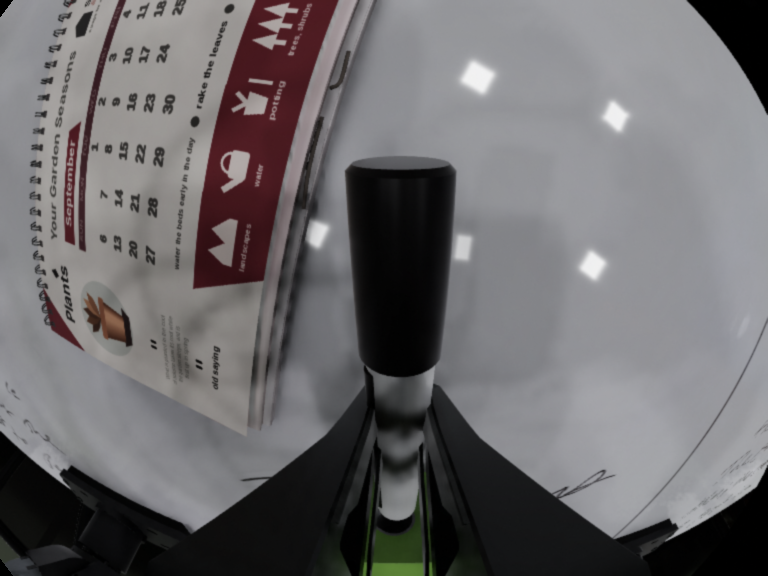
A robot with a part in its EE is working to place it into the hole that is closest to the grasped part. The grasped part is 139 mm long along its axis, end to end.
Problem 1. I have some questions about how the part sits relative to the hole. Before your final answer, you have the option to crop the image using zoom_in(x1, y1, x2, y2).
zoom_in(300, 400, 460, 560)
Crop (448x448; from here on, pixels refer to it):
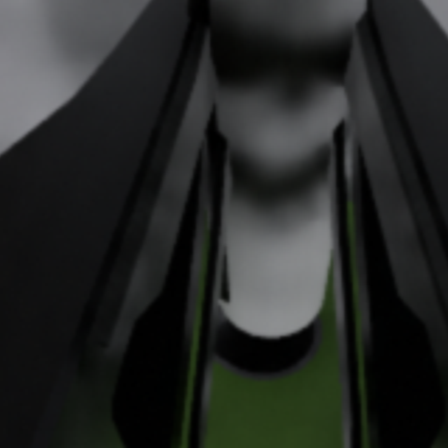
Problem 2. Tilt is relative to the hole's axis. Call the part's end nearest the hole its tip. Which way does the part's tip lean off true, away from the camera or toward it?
Away
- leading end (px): (271, 294)
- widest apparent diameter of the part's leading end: 104 px
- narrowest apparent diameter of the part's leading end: 89 px
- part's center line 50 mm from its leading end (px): (275, 147)
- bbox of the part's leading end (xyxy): [219, 250, 323, 340]
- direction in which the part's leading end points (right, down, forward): [0.02, 0.86, 0.50]
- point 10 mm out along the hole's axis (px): (261, 305)
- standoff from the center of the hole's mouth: 14 mm
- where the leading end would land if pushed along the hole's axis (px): (270, 331)
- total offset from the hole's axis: 2 mm
